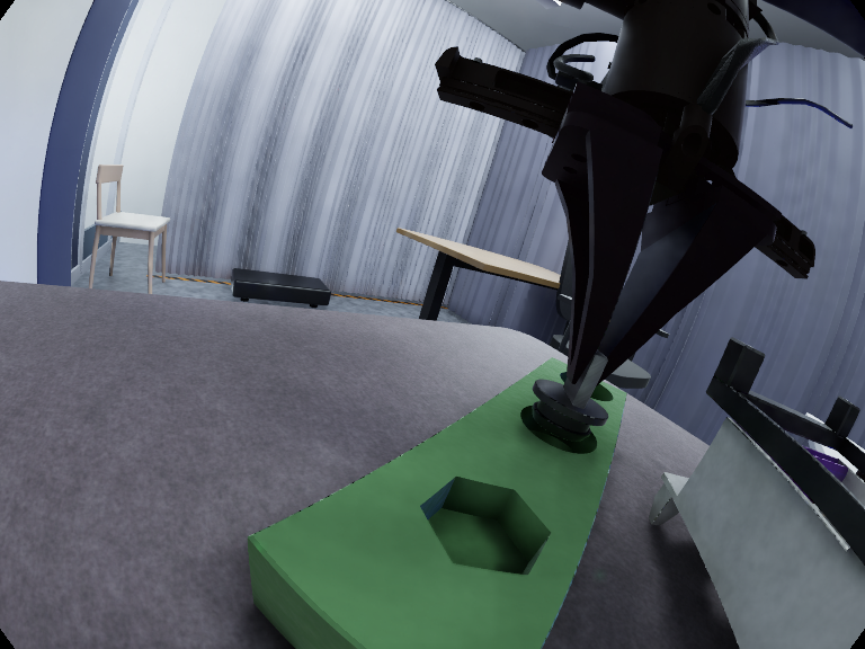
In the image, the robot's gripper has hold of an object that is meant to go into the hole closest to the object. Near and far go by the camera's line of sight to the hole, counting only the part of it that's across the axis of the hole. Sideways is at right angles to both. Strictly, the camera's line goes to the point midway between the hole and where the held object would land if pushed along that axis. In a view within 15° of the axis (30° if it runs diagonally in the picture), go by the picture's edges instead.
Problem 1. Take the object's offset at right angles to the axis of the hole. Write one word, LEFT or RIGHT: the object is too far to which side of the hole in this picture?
LEFT
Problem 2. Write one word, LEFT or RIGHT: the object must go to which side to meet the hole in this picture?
RIGHT
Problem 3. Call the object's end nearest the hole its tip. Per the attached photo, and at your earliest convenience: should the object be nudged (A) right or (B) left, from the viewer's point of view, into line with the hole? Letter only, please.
A
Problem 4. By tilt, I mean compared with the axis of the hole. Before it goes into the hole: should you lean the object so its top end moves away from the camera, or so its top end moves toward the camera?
toward
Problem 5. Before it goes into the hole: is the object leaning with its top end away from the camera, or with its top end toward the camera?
away
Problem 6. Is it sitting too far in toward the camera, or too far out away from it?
Too far in toward the camera
